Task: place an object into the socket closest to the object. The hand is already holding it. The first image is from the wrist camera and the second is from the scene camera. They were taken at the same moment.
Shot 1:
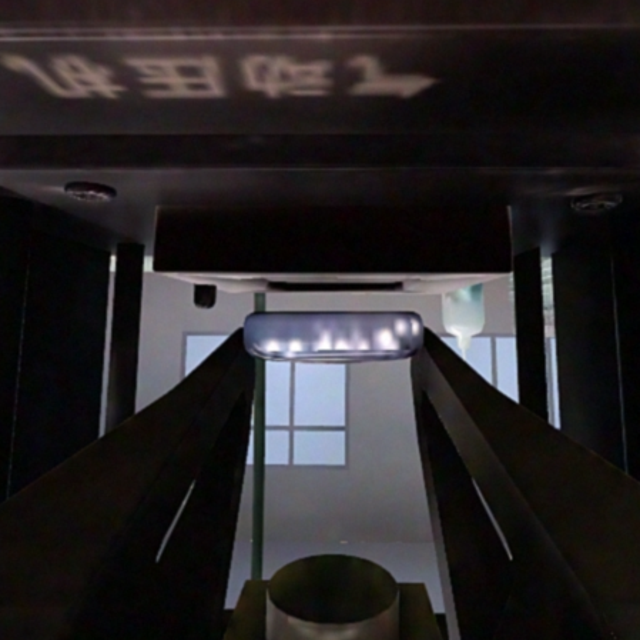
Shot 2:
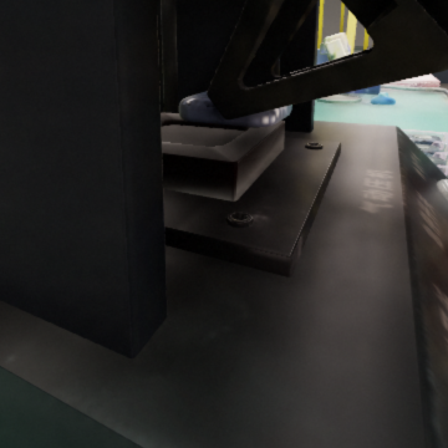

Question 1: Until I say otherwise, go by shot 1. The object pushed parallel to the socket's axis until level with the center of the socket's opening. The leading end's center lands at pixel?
(332, 278)
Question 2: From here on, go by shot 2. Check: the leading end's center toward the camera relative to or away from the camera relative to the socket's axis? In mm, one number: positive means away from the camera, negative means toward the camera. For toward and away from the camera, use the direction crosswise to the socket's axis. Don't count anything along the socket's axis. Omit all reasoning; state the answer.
-8.9
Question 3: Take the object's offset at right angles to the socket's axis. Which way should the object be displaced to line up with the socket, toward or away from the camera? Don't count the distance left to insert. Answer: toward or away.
away
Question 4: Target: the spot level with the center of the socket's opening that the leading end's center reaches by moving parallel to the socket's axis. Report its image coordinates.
(235, 134)
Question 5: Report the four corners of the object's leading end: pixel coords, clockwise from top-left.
(172, 121), (209, 107), (295, 112), (269, 130)
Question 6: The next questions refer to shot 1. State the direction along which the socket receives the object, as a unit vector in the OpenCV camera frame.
[0.01, -0.99, 0.13]
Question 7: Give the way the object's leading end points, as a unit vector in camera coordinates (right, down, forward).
[0.00, -0.99, 0.13]
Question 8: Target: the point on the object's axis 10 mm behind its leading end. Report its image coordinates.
(331, 354)
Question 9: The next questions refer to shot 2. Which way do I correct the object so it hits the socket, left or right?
left
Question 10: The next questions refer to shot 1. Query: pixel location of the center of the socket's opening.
(334, 285)
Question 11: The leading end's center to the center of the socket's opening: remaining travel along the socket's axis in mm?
8.4 mm
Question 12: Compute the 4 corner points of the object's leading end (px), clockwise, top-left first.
(238, 311), (430, 310), (395, 313), (263, 314)
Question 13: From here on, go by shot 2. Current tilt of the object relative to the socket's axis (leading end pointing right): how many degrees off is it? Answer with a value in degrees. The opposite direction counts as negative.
0
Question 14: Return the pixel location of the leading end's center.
(235, 117)
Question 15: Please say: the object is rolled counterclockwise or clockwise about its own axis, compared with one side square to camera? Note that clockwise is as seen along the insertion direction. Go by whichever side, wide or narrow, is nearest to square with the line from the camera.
Clockwise
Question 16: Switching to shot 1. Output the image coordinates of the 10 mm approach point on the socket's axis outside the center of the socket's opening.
(334, 320)
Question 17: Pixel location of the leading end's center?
(331, 312)
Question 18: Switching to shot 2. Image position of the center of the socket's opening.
(188, 130)
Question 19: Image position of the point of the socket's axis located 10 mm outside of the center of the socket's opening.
(188, 110)
